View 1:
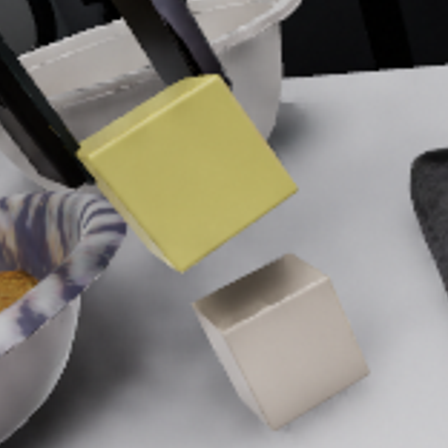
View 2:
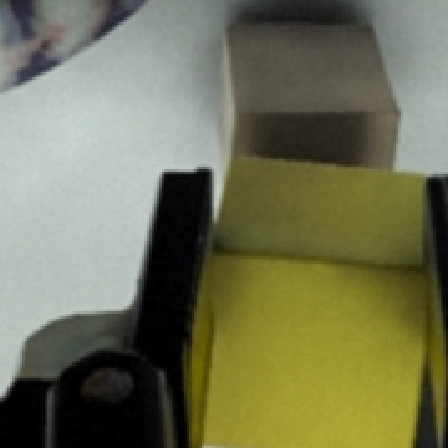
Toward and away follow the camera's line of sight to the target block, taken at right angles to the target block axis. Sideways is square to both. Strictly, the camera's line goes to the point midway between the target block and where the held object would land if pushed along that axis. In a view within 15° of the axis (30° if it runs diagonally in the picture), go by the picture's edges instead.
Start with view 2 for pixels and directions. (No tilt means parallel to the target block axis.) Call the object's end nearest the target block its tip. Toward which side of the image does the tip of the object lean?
Right
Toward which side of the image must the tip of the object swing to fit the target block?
Left
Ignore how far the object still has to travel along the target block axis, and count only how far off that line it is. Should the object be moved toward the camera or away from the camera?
toward the camera
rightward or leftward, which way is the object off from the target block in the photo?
leftward
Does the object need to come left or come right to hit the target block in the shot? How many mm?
Right, 2.2 mm
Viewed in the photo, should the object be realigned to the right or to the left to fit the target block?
Right
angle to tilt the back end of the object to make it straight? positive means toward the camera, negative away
-11°
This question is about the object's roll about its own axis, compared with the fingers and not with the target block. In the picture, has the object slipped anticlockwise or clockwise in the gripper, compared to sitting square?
clockwise
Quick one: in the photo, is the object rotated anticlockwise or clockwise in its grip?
It's rotated clockwise in its grip.
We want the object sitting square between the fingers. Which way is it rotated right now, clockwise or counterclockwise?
Right now it's rotated clockwise, by 6°.
